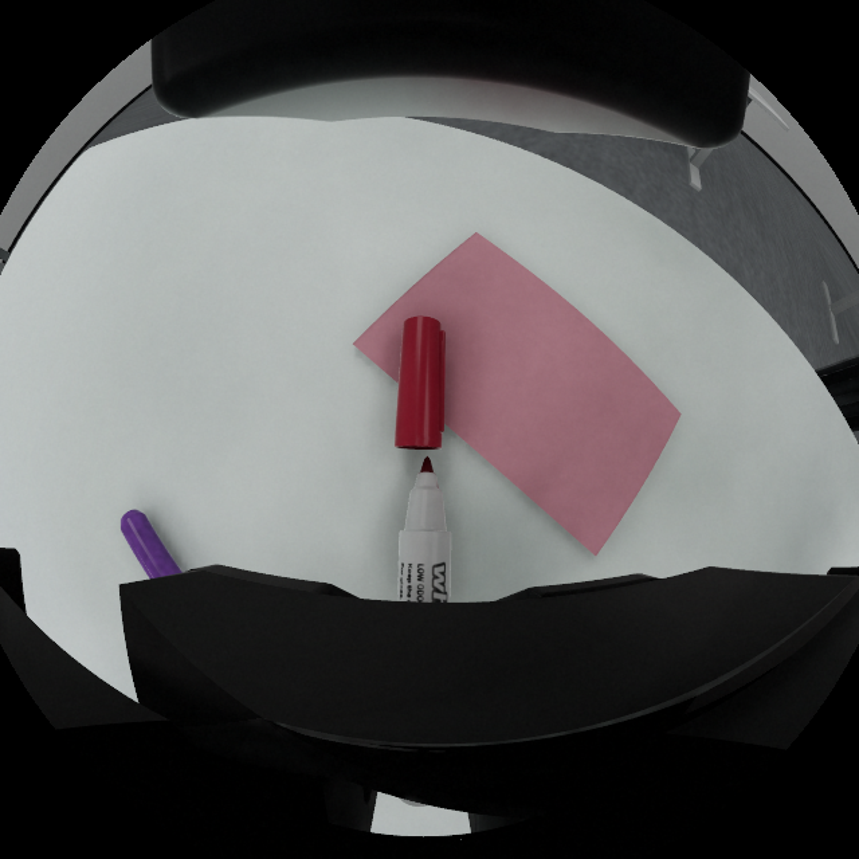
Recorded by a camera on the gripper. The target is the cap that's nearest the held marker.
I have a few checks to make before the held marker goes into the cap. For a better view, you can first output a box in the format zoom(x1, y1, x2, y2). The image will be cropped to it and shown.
zoom(360, 400, 500, 540)
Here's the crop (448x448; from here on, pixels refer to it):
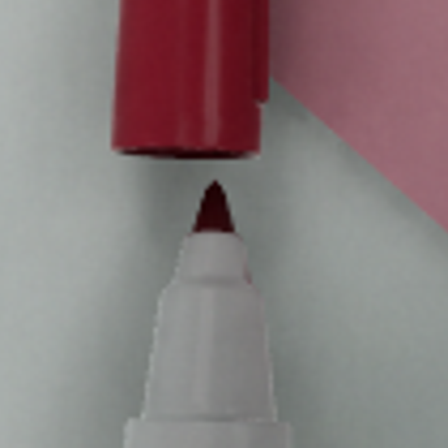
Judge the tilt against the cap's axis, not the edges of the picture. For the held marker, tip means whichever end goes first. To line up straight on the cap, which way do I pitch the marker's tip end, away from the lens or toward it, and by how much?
Toward the lens, 13.3°
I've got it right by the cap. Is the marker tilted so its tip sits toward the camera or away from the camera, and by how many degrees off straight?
Tip away from the camera, 13.3°
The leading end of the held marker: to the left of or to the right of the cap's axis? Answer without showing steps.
Right
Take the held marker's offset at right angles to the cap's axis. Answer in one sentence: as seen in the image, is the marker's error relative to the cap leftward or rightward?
Its error is rightward.
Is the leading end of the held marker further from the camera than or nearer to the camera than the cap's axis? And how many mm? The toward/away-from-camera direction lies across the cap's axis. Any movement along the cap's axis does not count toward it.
Hard to tell from this view: probably between 18.0 mm nearer and 6.0 mm further. I'd look again from closer, or from another side.
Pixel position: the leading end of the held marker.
(215, 180)
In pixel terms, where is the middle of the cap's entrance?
(185, 153)
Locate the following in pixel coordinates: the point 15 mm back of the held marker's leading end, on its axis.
(211, 323)
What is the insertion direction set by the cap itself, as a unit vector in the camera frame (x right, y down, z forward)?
[0.03, -0.99, 0.13]
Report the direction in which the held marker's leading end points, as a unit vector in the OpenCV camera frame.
[0.02, -0.93, 0.36]
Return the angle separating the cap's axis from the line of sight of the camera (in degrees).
85.7
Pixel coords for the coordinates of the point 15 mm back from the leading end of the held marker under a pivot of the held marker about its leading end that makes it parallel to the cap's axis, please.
(211, 324)
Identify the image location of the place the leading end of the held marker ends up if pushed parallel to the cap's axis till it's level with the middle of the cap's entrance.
(215, 156)
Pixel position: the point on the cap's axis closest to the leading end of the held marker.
(184, 178)
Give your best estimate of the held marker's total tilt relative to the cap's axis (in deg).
13.3
